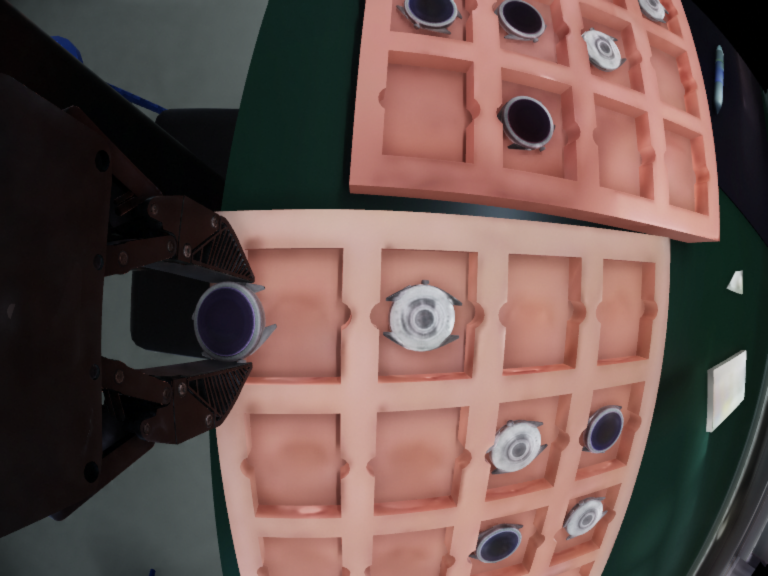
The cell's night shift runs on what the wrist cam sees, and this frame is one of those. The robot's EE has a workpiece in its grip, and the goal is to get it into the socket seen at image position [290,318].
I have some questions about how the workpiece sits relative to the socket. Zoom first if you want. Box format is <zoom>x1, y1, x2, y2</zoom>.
<zoom>0, 150, 400, 550</zoom>
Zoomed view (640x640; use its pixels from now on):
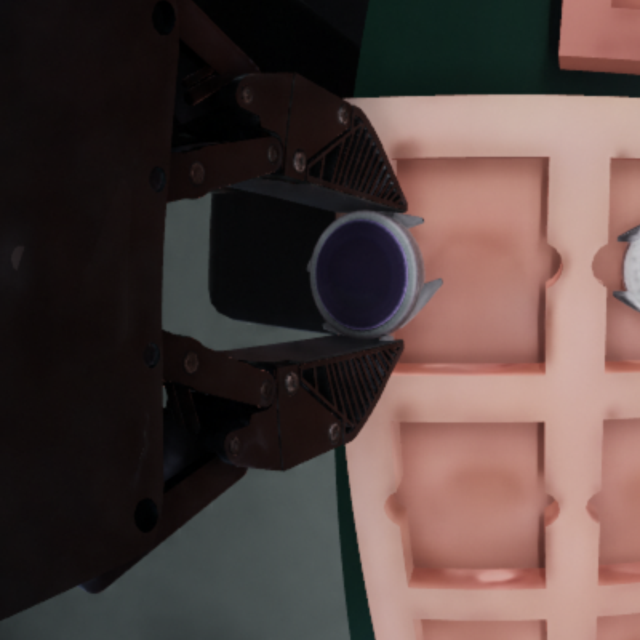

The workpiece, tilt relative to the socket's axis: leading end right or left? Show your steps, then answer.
Leading end at (374, 275)
10 mm back along its center line: (359, 274)
If it were straight, that would be at (366, 279)
The difference has a component of 7.1 px left
At about 2.92 px/mm, that's 7.1 / 2.92 = 2.4 mm
Its back end leans asin(2.4 / 10) = 14° that way, so its leading end points right
Answer: Right

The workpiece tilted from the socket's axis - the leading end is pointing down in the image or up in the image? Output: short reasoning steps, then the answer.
Leading end at (374, 275)
10 mm back along its center line: (359, 274)
If it were straight, that would be at (366, 279)
The difference has a component of 5.1 px up in the image
At about 3.1 px/mm, that's 5.1 / 3.1 = 1.6 mm
Its back end leans asin(1.6 / 10) = 9° that way, so its leading end points down in the image
Answer: Down
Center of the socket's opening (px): (464, 269)
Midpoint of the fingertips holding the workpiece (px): (371, 275)
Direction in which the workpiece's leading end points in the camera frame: [0.11, 0.11, 0.99]

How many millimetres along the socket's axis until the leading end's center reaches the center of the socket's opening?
Unclear when looking along the axis: probably 10 to 33 mm. A side view would settle it.
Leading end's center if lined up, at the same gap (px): (459, 276)
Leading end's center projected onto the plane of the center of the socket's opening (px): (385, 268)
